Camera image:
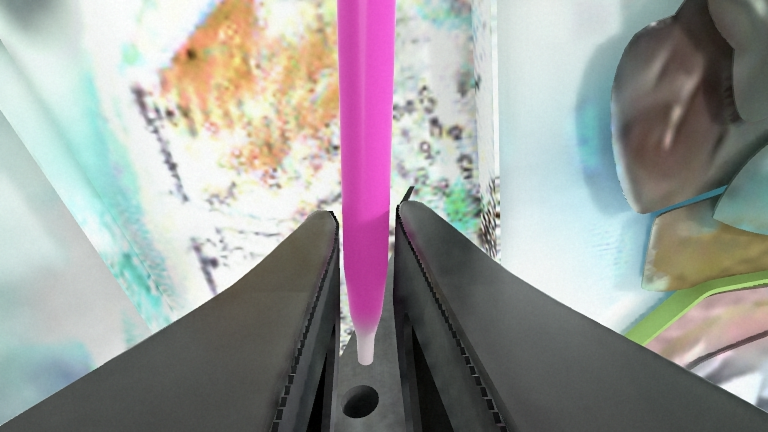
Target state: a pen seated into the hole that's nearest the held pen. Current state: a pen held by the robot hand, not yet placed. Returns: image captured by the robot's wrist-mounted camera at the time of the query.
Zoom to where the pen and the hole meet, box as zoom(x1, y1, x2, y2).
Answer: zoom(200, 182, 450, 432)
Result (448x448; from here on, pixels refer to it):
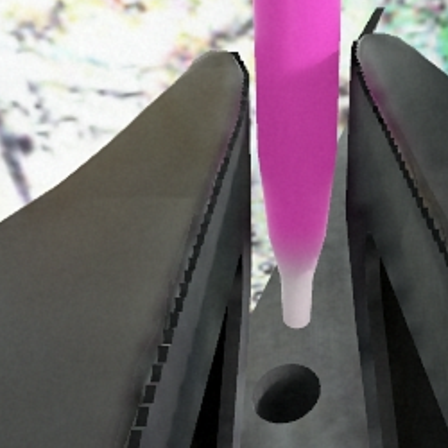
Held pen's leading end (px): [296, 317]
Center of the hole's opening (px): [286, 392]
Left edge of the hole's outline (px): [252, 404]
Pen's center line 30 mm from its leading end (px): [297, 74]
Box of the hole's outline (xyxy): [251, 363, 320, 423]
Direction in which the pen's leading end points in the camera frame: [-0.02, 0.84, 0.54]
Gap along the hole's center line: 3.1 mm
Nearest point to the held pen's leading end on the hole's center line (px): [279, 372]
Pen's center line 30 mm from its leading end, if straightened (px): [226, 80]
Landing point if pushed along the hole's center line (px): [302, 337]
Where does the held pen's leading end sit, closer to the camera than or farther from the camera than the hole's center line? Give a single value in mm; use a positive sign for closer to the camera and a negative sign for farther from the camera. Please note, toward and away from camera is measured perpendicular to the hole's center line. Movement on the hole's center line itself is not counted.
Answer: -6.0
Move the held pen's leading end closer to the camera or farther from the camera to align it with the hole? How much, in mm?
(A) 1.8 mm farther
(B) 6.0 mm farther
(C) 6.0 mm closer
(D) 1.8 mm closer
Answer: C
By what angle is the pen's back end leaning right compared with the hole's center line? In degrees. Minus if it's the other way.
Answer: 11
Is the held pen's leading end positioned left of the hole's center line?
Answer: No
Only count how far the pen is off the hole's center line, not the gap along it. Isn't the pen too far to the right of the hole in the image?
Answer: Yes
